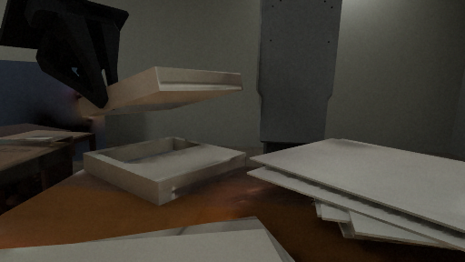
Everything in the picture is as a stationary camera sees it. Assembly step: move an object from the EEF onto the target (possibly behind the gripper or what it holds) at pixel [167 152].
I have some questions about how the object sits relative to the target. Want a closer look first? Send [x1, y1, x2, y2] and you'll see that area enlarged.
[40, 0, 300, 260]
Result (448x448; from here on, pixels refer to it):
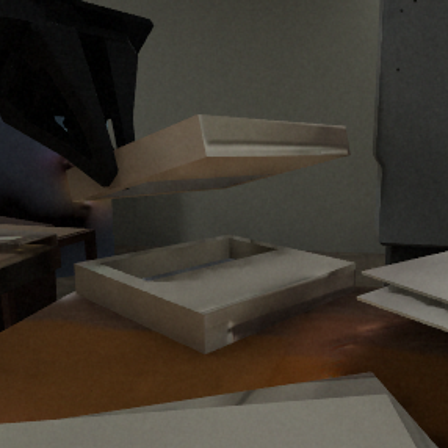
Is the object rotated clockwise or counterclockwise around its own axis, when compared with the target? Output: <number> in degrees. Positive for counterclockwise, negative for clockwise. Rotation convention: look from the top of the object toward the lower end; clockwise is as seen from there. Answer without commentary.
3
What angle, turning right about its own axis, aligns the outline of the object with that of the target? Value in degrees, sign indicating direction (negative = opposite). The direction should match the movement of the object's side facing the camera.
-3
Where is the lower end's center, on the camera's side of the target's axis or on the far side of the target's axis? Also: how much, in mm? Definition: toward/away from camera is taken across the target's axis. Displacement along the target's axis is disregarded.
Unclear from this view: probably between 3.0 mm to the camera's side and 12.0 mm to the far side. I'd look again from closer, or from another side.
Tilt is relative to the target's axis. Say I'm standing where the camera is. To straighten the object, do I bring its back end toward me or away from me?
Toward
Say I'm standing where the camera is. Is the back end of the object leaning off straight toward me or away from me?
Away
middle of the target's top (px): x=220, y=263
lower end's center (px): x=218, y=177
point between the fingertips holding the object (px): x=121, y=181
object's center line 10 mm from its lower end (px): x=215, y=161
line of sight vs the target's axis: 75°
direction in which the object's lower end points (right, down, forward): [0.19, 0.98, 0.03]
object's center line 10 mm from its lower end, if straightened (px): x=218, y=160
